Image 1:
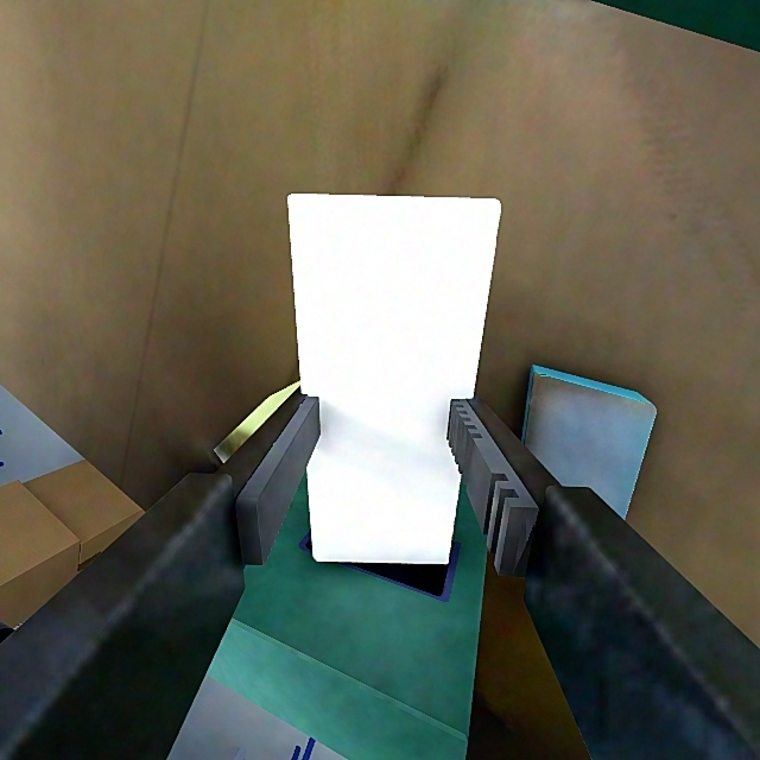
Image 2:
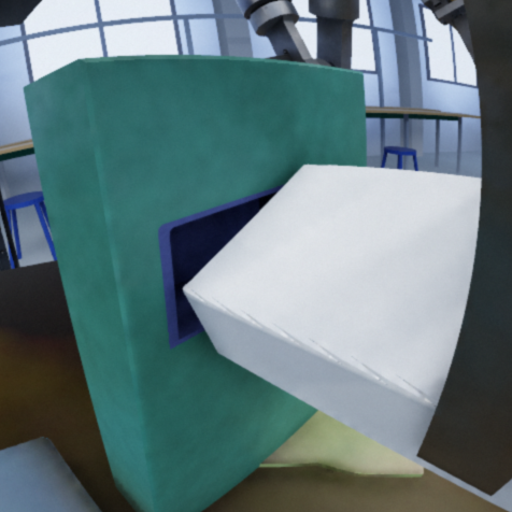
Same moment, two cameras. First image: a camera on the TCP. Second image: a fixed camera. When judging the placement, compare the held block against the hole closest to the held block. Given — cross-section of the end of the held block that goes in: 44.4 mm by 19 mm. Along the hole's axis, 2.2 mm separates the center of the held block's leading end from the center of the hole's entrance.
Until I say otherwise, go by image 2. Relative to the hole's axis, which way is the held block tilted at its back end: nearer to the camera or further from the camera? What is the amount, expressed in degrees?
4 degrees nearer
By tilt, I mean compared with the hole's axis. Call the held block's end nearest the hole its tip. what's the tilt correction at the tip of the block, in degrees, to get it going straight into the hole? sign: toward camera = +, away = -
+4°
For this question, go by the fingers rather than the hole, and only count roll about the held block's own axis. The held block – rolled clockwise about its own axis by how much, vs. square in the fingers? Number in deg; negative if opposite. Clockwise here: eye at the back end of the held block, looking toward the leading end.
-1
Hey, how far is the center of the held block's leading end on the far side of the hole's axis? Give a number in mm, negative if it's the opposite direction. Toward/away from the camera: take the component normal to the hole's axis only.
-0.6
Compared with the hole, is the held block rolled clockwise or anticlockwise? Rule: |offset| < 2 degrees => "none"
Anticlockwise
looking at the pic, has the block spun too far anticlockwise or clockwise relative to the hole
anticlockwise
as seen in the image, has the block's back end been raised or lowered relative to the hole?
it's been raised.
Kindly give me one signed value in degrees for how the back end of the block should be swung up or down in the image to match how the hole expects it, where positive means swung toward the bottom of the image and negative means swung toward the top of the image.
+3°
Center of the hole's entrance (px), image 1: (379, 545)
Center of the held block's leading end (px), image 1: (380, 541)
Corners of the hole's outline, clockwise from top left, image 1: (335, 507), (454, 543), (441, 597), (302, 547)
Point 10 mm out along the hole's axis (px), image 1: (380, 521)
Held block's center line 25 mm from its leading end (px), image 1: (382, 482)
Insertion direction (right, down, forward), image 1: [-0.03, 0.96, 0.26]
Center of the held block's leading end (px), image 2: (264, 250)
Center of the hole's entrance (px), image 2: (258, 249)
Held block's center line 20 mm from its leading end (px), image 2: (344, 270)
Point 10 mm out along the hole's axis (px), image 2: (295, 261)
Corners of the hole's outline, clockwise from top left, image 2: (168, 229), (314, 179), (311, 262), (178, 339)
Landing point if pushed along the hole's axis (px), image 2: (257, 248)
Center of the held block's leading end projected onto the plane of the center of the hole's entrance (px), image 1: (380, 546)
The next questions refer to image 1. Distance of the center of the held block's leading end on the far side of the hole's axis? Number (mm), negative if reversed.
-0.5
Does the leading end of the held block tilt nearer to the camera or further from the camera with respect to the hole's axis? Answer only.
Further
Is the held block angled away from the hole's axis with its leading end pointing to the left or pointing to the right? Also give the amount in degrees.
0 degrees
